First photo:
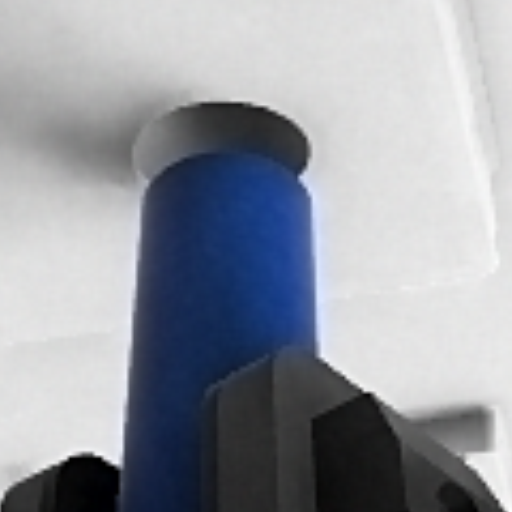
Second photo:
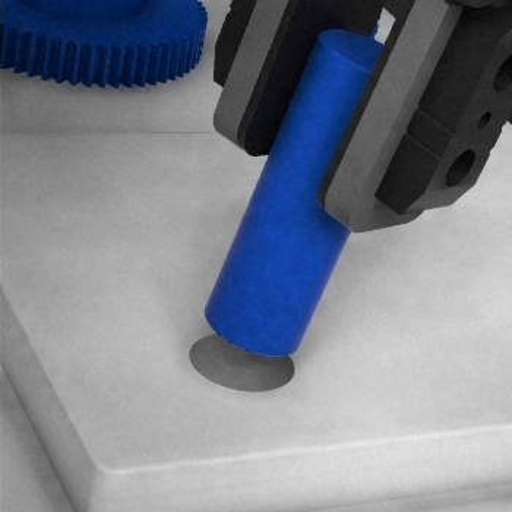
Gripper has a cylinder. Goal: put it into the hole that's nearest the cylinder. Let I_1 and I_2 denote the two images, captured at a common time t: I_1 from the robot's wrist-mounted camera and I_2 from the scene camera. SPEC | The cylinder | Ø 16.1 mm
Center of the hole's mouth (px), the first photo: (221, 156)
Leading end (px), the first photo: (227, 209)
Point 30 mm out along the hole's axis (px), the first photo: (224, 443)
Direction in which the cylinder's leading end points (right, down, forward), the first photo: [0.01, -0.68, 0.73]
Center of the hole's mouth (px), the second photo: (242, 360)
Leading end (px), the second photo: (251, 329)
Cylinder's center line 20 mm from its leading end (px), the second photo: (297, 222)
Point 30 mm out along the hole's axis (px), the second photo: (276, 196)
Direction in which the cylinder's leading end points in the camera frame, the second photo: [-0.41, 0.83, 0.38]
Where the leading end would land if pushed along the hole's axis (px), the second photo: (244, 362)
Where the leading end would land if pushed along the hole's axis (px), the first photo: (226, 154)

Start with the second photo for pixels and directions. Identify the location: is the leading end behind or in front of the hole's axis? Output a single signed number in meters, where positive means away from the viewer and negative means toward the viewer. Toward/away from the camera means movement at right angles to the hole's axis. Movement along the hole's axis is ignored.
-0.0004

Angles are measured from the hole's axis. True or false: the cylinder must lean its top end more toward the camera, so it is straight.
True

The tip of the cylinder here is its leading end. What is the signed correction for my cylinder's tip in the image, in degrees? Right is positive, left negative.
10°

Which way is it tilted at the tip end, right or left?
left
